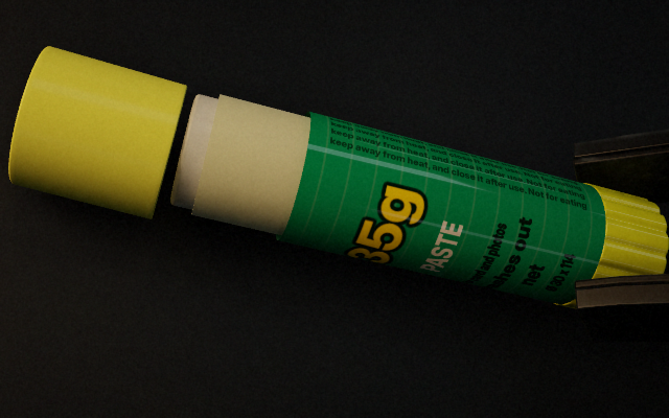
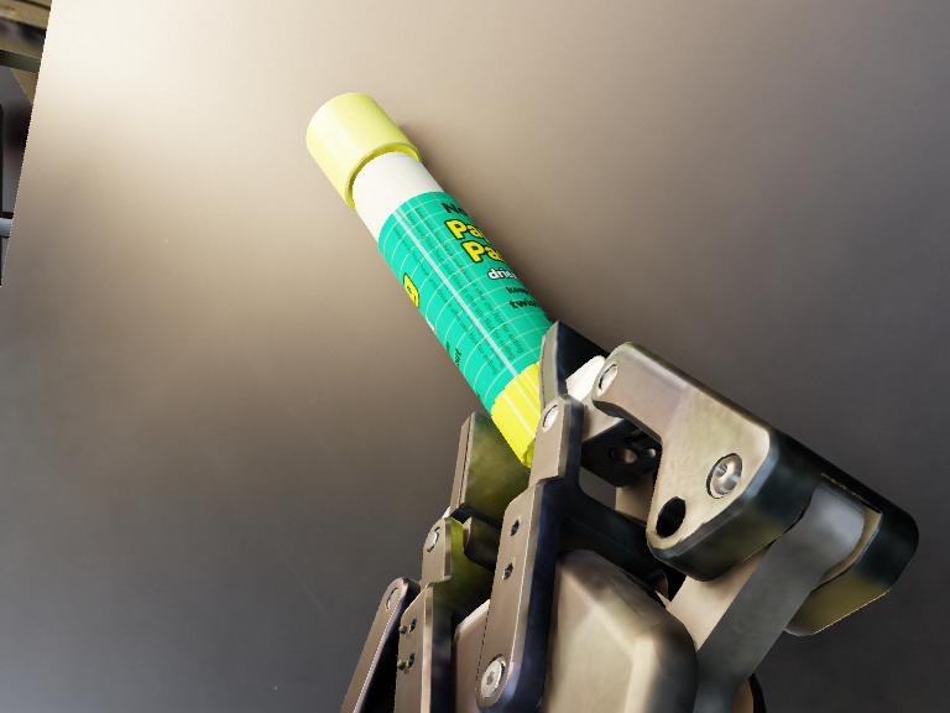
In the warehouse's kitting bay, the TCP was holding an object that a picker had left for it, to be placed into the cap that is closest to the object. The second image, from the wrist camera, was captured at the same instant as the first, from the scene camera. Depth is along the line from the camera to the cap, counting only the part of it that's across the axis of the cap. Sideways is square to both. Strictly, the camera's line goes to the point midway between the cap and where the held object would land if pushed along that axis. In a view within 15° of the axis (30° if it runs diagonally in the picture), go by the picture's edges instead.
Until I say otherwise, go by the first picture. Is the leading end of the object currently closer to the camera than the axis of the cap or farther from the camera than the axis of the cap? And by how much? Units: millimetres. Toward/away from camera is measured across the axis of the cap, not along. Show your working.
The first picture: leading end at [182, 149], cap at [169, 152]
The second picture: leading end at [385, 182], cap at [384, 179]
Let g be the gap along the axis, d the offset away from the first picture's camera, and s the offset downward in the first picture
s ≈ -1.5 mm
In the first picture it looks 2.5 mm out along the axis: 1.0 g - 0.01 d = 2.5
In the second picture it looks -0.3 mm across the axis (right is positive): 0.87 d - 0.5 s = -0.3
Solving: g = 2.5 mm, d = -1.2 mm
=> closer, 1.2 mm
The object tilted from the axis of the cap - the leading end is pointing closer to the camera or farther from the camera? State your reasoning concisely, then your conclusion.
Leading end at [182, 149]
50 mm back along its center line: [399, 201]
If it were straight, that would be at [394, 206]
The difference has a component of 3.2 px closer to the camera
At about 1.34 px/mm, that's 3.2 / 1.34 = 2.4 mm
Its tail end leans asin(2.4 / 50) = 3° that way, so its leading end points farther from the camera
=> farther
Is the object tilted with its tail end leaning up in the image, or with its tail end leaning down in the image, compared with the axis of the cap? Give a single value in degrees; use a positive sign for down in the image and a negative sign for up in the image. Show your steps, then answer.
Leading end at [182, 149]
50 mm back along its center line: [399, 201]
If it were straight, that would be at [394, 206]
The difference has a component of 5.8 px up in the image
At about 4.32 px/mm, that's 5.8 / 4.32 = 1.3 mm
Its tail end leans asin(1.3 / 50) = 1° that way, so its leading end points down in the image
=> -1
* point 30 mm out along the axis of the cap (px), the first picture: [300, 188]
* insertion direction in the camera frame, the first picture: [-0.94, -0.25, -0.23]
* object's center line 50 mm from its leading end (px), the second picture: [458, 282]
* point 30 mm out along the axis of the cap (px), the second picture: [430, 237]
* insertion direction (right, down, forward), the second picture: [-0.54, -0.72, 0.43]
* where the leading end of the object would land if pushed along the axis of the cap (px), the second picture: [381, 177]
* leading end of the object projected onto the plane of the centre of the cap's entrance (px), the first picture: [171, 145]
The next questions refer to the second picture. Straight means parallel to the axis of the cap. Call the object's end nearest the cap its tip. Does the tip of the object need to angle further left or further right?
Further left
